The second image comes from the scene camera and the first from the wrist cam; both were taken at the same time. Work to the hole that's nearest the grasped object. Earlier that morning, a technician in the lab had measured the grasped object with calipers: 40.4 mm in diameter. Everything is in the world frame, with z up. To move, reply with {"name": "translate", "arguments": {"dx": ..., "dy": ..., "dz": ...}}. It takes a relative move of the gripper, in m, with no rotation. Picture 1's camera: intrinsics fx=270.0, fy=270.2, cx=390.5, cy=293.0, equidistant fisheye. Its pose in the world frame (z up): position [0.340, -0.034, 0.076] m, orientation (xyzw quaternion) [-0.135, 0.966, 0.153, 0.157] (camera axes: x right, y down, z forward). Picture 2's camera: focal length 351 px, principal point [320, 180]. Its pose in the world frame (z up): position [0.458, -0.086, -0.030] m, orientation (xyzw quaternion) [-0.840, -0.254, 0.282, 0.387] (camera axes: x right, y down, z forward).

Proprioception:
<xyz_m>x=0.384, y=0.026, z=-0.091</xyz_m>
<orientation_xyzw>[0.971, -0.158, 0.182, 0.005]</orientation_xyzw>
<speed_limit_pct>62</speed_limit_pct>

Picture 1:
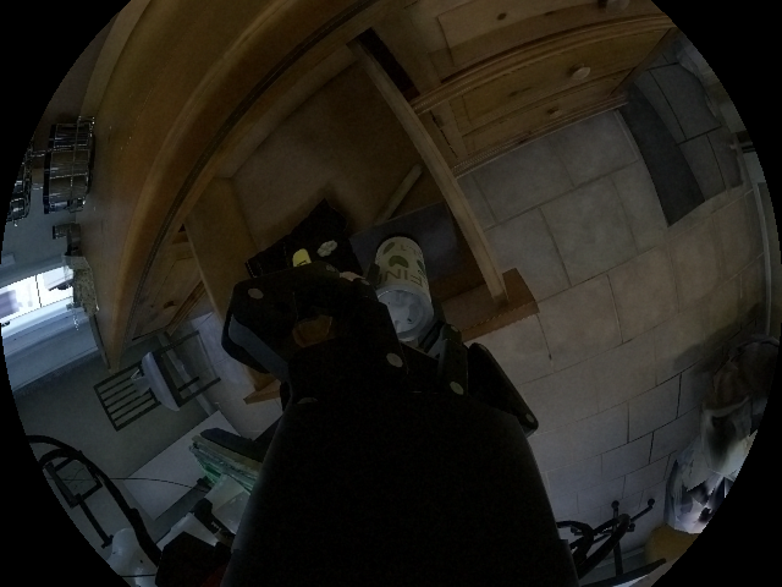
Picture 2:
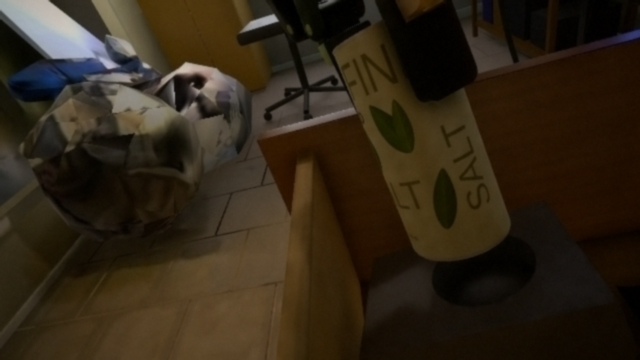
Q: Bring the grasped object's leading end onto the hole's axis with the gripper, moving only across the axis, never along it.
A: {"name": "translate", "arguments": {"dx": -0.001, "dy": 0.003, "dz": 0.000}}

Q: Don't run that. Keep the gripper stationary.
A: {"name": "translate", "arguments": {"dx": 0.000, "dy": 0.000, "dz": 0.000}}
